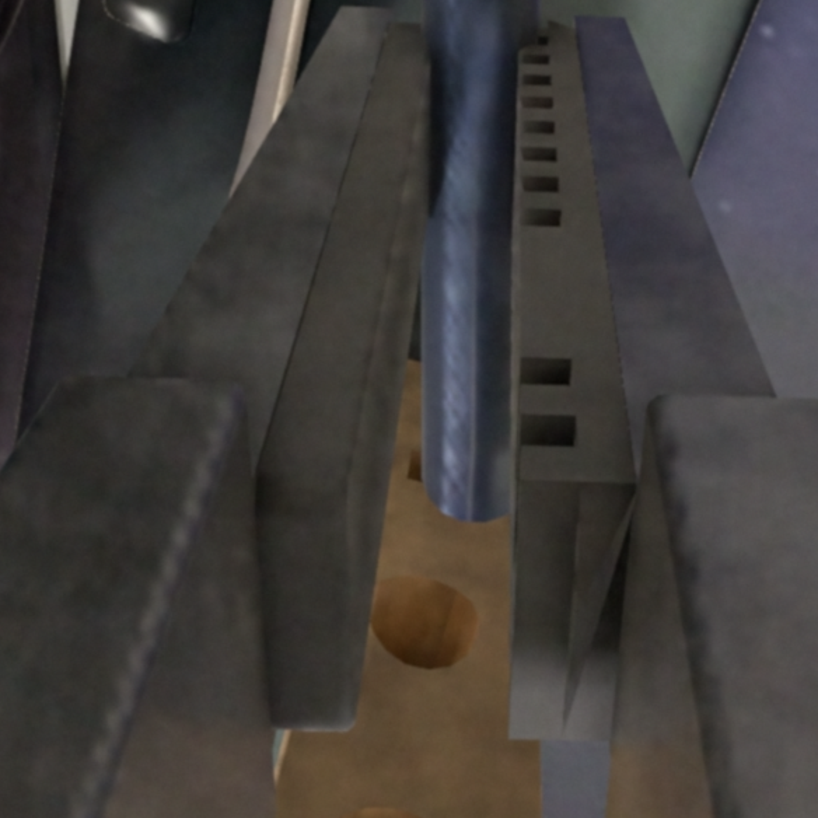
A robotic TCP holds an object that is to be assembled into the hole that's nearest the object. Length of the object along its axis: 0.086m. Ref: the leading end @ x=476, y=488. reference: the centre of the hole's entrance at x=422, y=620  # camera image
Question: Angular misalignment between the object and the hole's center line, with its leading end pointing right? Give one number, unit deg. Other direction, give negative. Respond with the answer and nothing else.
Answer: 14
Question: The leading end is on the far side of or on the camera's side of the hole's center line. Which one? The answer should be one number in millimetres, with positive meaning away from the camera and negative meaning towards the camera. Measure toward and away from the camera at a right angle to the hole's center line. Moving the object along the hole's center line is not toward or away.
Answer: -7
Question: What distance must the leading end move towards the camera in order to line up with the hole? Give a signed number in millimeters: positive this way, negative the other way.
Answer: -7
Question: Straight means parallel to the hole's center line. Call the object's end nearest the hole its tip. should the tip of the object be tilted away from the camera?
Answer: no
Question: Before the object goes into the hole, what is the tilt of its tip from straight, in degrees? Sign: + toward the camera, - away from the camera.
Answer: -3°
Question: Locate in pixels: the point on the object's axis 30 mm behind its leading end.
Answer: x=483, y=102
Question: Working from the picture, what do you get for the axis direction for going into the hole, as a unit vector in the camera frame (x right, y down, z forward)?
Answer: [-0.28, 0.90, 0.33]
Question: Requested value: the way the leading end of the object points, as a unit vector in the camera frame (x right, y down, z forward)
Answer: [-0.03, 0.93, 0.37]
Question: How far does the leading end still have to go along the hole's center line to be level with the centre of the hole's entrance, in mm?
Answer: 17 mm
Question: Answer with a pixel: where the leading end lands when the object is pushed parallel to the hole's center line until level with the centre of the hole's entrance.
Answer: x=420, y=669
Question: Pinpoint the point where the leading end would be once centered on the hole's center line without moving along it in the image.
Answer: x=474, y=447
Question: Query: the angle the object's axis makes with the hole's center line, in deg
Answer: 15°
